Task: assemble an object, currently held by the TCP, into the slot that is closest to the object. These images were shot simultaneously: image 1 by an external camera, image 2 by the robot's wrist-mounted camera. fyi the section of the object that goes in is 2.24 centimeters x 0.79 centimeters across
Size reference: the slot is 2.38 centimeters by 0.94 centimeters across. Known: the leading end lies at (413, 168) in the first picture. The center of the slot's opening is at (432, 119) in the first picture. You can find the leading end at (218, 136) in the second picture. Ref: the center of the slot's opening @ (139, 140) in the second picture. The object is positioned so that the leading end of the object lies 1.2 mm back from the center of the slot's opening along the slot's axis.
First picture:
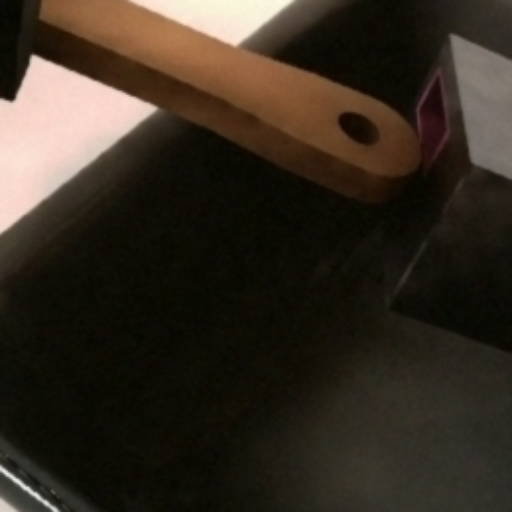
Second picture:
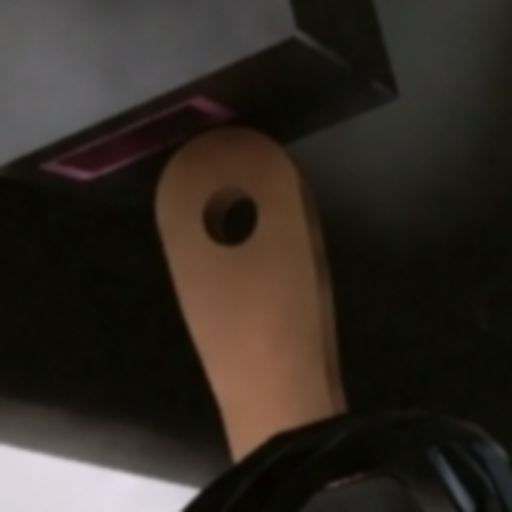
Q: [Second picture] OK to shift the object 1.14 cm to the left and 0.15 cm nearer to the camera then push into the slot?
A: No. Turn the object 10° anticlockwise, as seen from its rear end. Then make that move, and guide it straight in.
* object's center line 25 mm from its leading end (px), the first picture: (296, 119)
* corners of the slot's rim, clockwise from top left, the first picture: (438, 73), (447, 130), (425, 169), (418, 109)
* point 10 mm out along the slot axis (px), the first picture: (387, 100)
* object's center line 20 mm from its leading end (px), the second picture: (249, 262)
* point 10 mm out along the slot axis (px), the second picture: (154, 205)
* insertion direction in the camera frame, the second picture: [-0.26, -0.96, 0.11]
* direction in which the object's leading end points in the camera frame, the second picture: [-0.26, -0.96, 0.13]
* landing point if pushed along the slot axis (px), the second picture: (216, 128)
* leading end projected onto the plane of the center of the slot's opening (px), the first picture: (419, 170)
